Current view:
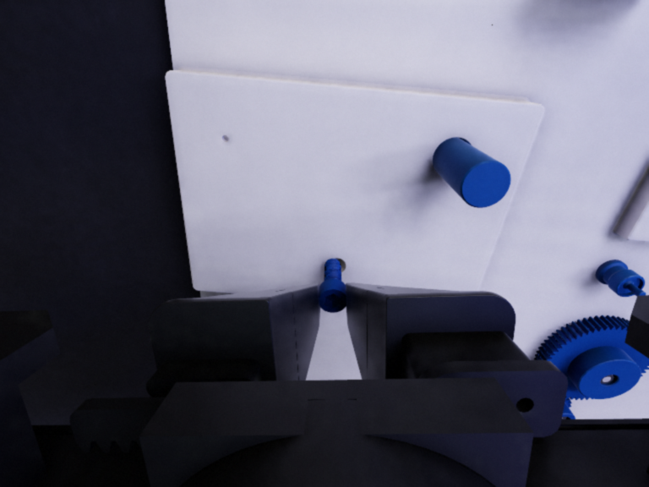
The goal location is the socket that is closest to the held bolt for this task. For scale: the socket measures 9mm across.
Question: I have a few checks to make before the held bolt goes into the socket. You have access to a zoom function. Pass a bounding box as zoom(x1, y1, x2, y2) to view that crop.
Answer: zoom(270, 230, 370, 330)
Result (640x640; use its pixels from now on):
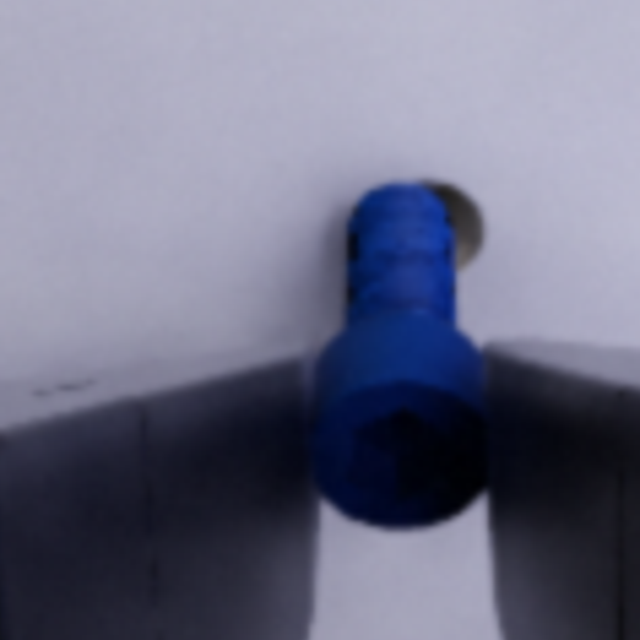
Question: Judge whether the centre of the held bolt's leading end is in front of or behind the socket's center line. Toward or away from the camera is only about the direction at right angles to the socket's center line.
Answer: In front
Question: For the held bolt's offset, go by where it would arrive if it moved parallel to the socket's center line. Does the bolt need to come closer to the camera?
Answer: No.
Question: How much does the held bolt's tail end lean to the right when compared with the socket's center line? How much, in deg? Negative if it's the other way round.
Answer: 1
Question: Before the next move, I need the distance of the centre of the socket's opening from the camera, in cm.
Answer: 16.8 cm
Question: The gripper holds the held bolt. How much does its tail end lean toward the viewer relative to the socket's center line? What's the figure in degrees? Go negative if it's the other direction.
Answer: 0
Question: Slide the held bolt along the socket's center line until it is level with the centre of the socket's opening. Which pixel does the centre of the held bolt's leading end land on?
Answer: [400, 209]
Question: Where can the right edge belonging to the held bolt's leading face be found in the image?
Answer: [453, 227]
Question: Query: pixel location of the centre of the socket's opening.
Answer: [425, 231]
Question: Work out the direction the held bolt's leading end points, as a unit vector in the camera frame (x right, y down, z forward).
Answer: [0.02, -0.47, 0.88]
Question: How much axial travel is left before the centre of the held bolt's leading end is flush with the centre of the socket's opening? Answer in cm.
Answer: 0.26 cm
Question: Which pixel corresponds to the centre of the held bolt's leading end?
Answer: [400, 227]
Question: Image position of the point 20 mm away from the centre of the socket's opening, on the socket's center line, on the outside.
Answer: [426, 383]
